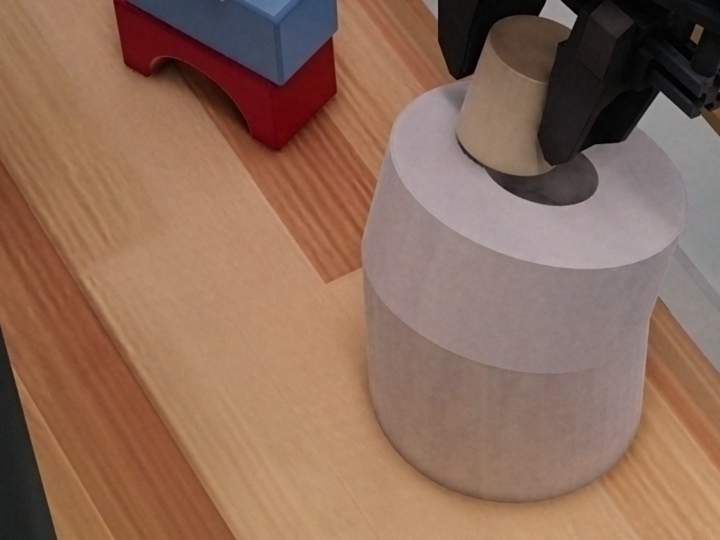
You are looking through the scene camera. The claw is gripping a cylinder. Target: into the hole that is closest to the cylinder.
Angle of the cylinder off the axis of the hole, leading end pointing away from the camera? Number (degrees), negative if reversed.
2.4
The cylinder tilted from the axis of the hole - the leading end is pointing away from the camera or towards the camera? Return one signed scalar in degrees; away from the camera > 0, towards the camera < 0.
2.4
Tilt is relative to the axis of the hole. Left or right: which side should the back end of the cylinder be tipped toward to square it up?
Left
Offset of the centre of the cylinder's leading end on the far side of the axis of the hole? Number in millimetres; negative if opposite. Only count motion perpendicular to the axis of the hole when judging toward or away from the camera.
5.5
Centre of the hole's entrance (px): (540, 168)
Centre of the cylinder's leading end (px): (508, 140)
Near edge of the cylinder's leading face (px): (497, 172)
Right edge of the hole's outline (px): (598, 186)
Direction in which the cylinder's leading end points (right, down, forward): [-0.25, 0.72, 0.64]
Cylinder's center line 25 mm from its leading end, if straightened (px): (533, 59)
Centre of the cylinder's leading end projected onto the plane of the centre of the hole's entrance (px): (506, 144)
